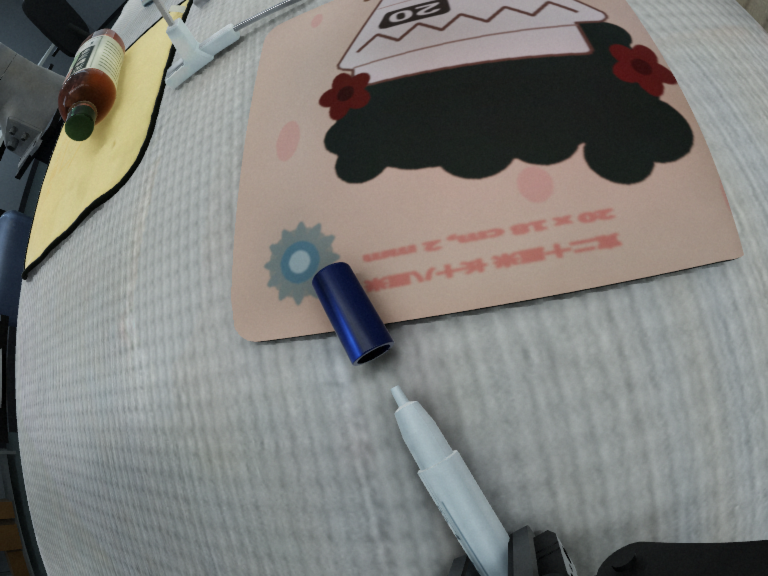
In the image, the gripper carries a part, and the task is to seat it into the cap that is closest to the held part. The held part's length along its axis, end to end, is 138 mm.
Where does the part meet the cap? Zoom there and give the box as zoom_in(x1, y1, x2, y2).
zoom_in(320, 310, 490, 480)
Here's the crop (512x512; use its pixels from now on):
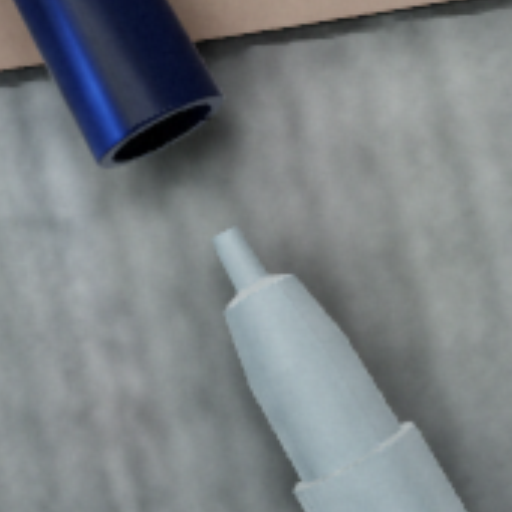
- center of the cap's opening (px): (162, 133)
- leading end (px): (224, 233)
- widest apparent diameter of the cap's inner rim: 113 px
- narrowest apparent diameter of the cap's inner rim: 24 px
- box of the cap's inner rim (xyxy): [112, 103, 212, 162]
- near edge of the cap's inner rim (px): (156, 122)
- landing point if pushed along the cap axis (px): (168, 135)
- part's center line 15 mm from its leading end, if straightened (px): (297, 360)
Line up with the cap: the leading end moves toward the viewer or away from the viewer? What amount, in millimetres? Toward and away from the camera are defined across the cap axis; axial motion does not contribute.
2.2 mm toward
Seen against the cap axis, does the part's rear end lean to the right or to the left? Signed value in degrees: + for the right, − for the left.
0
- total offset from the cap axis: 2.3 mm
